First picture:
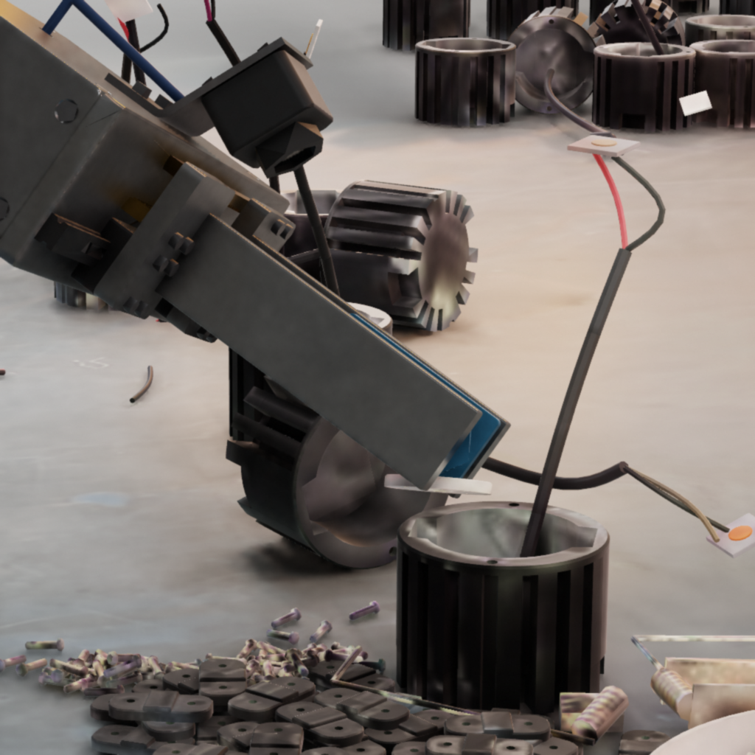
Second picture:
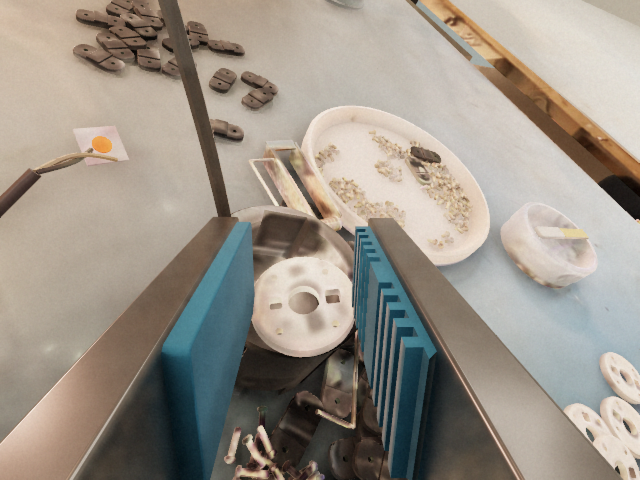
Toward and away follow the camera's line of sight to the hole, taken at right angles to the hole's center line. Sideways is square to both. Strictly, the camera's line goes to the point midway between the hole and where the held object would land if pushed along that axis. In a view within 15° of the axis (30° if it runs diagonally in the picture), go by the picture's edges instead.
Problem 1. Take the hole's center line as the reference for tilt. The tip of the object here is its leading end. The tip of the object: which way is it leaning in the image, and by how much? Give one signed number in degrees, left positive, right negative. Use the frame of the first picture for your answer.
3°
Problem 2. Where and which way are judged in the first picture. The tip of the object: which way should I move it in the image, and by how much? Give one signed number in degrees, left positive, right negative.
-3°
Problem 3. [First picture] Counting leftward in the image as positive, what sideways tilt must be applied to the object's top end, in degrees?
3°
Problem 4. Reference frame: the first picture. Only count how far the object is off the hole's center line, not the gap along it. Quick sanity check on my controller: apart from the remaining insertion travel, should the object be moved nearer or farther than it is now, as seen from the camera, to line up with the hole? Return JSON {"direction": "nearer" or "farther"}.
{"direction": "nearer"}
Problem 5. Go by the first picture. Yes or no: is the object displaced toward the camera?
No
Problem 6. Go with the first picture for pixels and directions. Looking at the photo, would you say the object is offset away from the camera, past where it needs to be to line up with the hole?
Yes
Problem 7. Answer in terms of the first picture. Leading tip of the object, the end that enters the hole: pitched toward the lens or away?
Toward the lens
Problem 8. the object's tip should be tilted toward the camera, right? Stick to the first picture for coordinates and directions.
no
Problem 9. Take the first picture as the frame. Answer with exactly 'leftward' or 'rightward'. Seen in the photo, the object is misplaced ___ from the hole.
leftward
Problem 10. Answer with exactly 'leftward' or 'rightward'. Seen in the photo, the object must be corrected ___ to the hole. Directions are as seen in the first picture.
rightward
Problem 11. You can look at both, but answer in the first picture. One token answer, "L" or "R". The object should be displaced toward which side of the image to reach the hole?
R
